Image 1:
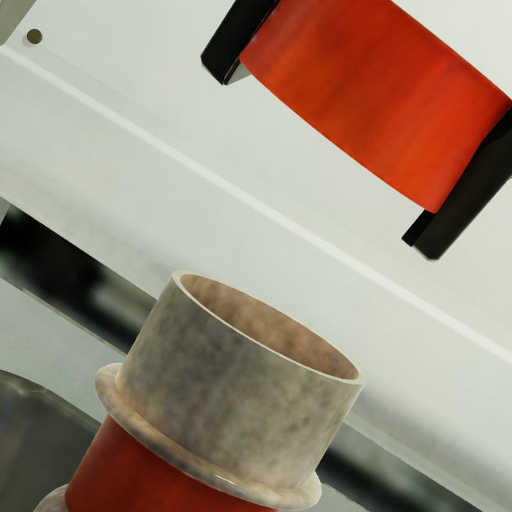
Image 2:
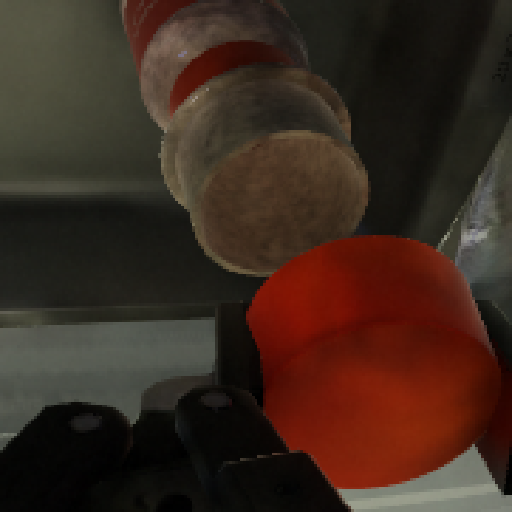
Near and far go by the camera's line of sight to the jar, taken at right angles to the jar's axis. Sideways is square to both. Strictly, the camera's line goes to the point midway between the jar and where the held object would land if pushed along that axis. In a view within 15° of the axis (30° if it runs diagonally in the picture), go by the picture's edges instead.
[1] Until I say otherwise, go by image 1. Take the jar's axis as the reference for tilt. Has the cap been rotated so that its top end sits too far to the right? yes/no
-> yes
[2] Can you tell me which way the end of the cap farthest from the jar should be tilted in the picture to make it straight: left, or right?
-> Left
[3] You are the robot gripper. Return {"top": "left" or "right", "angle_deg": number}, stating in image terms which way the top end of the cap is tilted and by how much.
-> {"top": "right", "angle_deg": 9}
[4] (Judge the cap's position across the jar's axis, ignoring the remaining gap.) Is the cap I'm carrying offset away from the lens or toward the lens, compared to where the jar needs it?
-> It's offset away from the lens.
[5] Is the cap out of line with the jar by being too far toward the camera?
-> No
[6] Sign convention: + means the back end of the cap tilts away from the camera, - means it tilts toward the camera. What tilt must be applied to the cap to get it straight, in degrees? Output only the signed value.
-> +2
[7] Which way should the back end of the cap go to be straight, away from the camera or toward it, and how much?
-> Away from the camera, 2 degrees.
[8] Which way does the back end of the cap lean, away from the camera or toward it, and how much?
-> Toward the camera, 2 degrees.
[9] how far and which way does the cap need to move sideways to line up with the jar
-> 5.3 mm right
